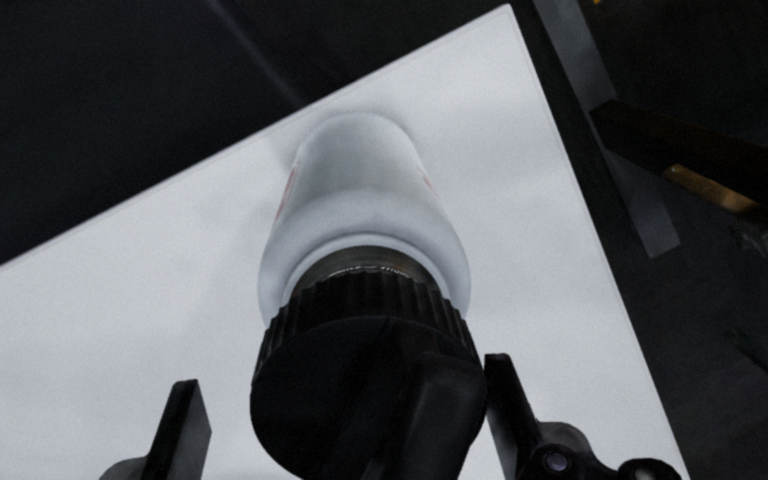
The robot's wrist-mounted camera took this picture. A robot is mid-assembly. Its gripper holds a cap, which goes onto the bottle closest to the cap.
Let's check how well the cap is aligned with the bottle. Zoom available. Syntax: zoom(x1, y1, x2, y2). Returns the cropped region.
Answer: zoom(180, 70, 590, 480)
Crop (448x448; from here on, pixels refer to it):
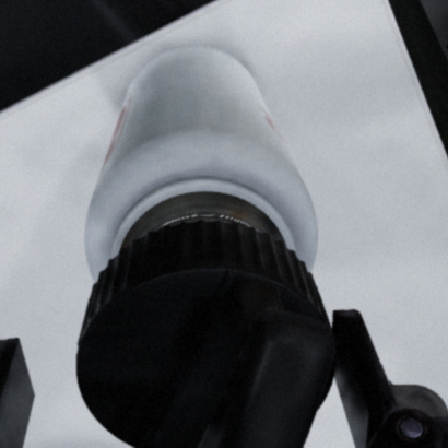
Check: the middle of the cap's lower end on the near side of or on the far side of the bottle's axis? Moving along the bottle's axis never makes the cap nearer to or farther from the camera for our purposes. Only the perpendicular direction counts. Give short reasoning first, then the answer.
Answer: Leading end at (204, 317), bottle at (205, 291)
Gap along the axis ≈ 25.3 mm
Pushed straight on, it lands at (202, 274)
Its miss has a component of 16.9 px to the near side
Scale that way ≈ 2.62 px/mm
Offset = 16.9 / 2.62 = 6.5 mm
=> near side
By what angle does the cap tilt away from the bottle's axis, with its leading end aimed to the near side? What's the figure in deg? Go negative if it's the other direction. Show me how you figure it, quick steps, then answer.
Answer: Leading end at (204, 317)
30 mm back along its center line: (209, 394)
If it were straight, that would be at (208, 383)
The difference has a component of 11.6 px to the far side
At about 3.21 px/mm, that's 11.6 / 3.21 = 3.6 mm
Its rear end leans asin(3.6 / 30) = 7° that way, so its leading end points to the near side
=> 7
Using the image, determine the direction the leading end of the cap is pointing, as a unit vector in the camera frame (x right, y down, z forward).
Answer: [-0.06, -0.48, 0.88]
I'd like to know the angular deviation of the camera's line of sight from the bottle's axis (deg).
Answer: 31°
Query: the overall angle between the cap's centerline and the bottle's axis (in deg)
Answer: 7°
